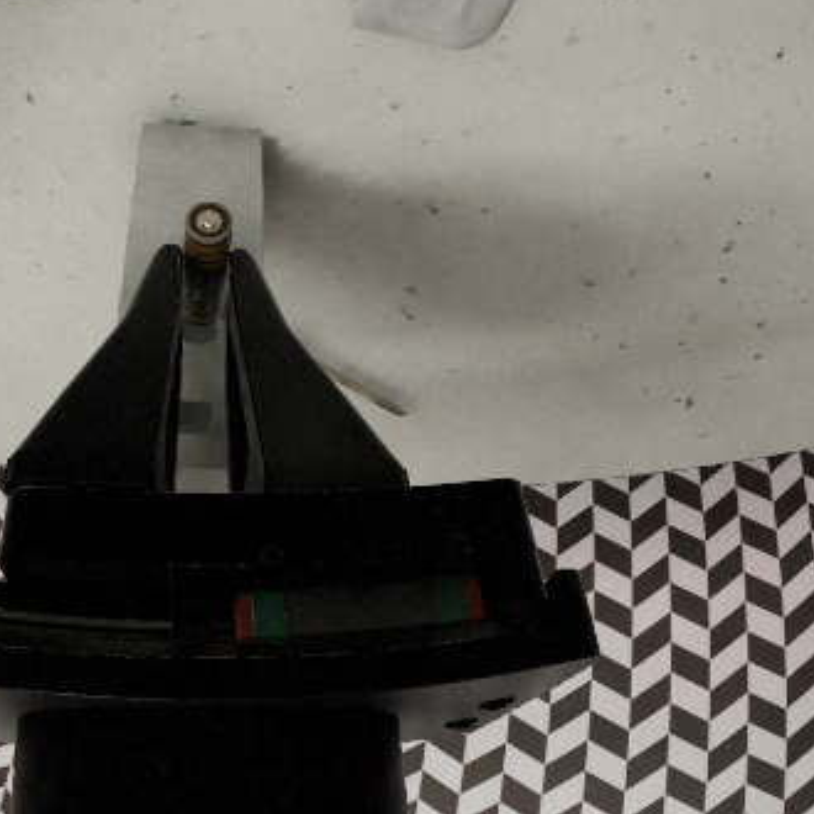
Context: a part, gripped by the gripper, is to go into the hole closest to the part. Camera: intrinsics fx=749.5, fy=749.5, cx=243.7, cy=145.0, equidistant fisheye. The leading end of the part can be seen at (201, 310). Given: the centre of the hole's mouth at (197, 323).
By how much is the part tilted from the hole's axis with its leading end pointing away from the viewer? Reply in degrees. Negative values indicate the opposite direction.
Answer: +5
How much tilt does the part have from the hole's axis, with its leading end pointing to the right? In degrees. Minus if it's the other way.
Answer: -1
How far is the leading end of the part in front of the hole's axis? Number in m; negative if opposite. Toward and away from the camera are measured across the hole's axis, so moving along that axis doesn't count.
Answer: -0.0027
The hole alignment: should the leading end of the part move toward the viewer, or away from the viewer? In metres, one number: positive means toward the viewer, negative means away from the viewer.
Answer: +0.0027
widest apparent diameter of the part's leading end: 40 px
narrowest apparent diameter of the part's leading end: 35 px
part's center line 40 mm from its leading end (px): (208, 227)
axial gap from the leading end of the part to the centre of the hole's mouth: 0.0020 m
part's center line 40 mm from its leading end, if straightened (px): (206, 213)
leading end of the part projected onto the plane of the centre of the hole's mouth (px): (201, 314)
